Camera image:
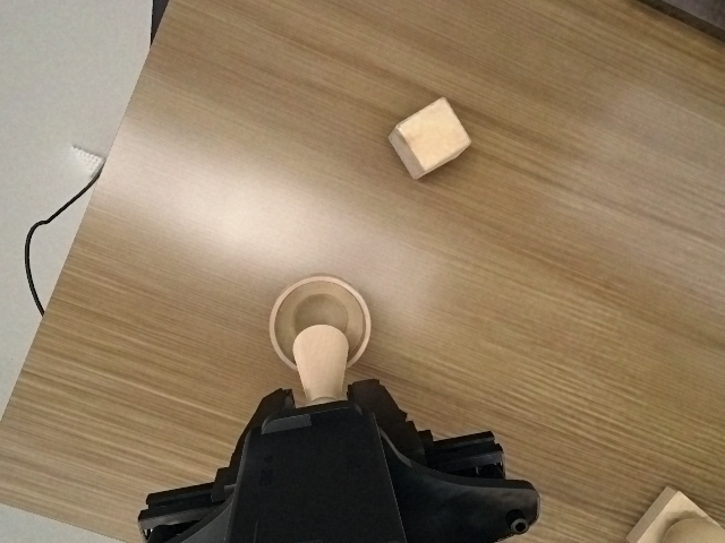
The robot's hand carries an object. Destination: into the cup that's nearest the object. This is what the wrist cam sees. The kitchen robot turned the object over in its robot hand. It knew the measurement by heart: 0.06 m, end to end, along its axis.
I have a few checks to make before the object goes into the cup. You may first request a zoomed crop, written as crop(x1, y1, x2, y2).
crop(210, 240, 460, 490)
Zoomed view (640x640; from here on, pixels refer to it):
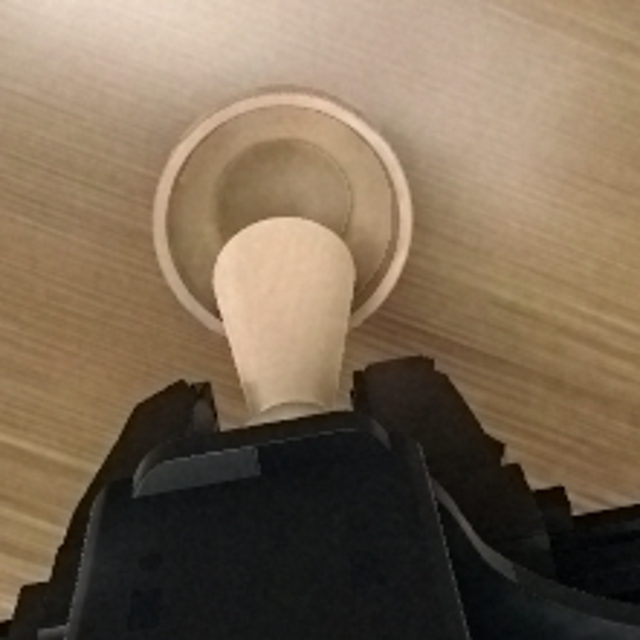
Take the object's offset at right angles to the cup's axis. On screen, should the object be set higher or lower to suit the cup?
higher
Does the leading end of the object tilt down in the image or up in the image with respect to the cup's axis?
up
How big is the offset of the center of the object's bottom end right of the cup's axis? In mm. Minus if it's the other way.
0.0
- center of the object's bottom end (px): (284, 277)
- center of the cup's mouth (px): (283, 221)
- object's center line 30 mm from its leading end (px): (291, 385)
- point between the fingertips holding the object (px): (293, 438)
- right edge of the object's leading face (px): (354, 274)
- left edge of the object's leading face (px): (213, 279)
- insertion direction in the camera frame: [-0.10, -0.03, 0.99]
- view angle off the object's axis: 34 degrees
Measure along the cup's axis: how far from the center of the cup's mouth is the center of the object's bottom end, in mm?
Unclear when looking along the axis: probably 0 to 22 mm. A look from the side would help.
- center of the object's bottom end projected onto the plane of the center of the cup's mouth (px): (284, 269)
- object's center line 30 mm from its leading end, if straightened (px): (286, 314)
